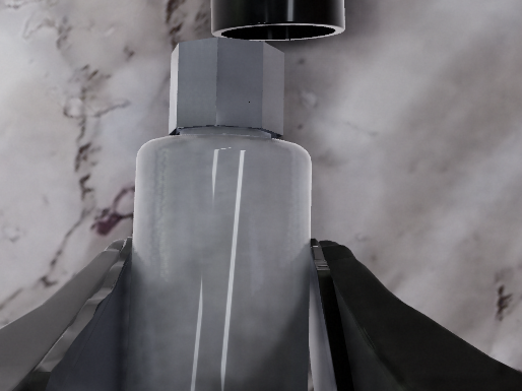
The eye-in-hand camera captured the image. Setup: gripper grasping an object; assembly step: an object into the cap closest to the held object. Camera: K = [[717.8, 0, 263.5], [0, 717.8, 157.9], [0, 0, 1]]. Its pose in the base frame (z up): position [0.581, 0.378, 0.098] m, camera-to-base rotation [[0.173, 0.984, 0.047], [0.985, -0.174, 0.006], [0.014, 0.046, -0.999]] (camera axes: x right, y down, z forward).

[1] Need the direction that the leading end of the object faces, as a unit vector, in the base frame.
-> [-0.97, 0.19, -0.17]
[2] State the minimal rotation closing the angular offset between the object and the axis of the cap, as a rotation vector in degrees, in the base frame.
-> [1, 10, 3]
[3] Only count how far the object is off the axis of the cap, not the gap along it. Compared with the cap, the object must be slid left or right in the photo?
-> Right
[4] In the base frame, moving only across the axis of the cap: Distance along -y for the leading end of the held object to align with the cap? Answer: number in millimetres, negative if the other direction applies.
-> -11
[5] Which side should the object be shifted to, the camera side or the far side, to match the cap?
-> The far side, 8 mm.
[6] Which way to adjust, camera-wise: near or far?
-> Far.
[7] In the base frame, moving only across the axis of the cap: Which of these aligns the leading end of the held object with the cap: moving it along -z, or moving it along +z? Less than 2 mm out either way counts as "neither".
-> -z
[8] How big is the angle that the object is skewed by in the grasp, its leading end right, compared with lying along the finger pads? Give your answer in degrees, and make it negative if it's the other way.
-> +2
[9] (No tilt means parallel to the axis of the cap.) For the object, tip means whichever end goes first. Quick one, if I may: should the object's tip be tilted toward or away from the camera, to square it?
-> Toward
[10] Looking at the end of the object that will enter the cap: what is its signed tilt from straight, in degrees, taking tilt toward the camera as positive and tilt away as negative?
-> -10°
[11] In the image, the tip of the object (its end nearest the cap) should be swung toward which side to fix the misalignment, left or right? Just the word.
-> left
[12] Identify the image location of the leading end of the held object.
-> (227, 53)
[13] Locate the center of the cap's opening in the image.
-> (278, 32)
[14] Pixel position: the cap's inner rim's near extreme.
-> (280, 24)
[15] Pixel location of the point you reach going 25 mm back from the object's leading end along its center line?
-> (223, 177)
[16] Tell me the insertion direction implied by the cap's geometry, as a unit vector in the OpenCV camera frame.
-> [-0.03, -1.00, -0.05]
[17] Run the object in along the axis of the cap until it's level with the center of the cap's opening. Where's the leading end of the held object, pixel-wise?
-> (226, 29)
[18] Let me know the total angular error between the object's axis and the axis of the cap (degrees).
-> 11
